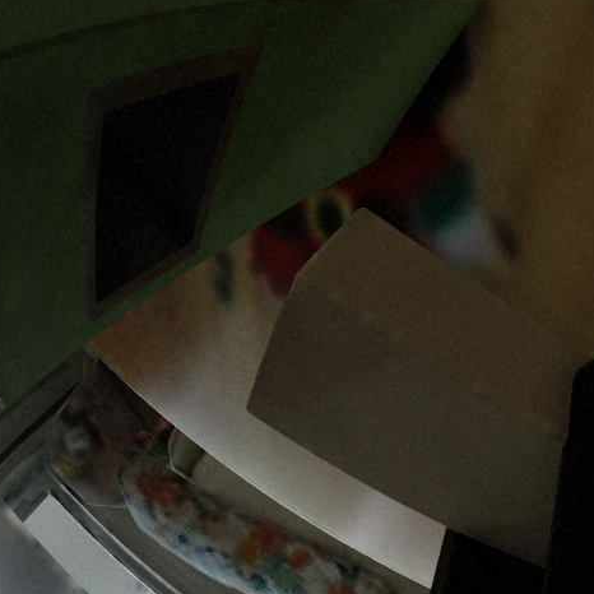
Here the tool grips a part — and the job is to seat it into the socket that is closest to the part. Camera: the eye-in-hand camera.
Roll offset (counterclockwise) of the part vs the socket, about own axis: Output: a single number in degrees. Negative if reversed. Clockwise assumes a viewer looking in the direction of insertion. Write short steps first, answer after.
Across its leading end, its midline runs from (262,353) to (324,278)
Matched to the socket, that would run from (261,356) to (325,275)
So it's rolled about 4° clockwise
Answer: -4
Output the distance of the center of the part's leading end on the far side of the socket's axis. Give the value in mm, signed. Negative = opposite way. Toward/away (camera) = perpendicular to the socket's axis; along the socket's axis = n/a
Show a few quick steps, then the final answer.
Leading end at (295,312), socket at (156,193)
Gap along the axis ≈ 18.1 mm
Pushed straight in, it lands at (191,204)
Its miss has a component of 32.8 px away from the camera
Scale that way ≈ 4.36 px/mm
Offset = 32.8 / 4.36 = 7.5 mm
Answer: +7.5
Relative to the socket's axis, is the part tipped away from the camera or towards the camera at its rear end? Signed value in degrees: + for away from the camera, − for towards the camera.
+4
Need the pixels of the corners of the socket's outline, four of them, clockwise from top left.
(104,113), (242,71), (191,242), (96,304)
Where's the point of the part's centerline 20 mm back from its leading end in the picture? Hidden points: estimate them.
(449,410)
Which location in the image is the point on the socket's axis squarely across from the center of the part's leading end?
(269,317)
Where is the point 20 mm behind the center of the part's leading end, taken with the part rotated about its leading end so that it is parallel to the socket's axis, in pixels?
(436,435)
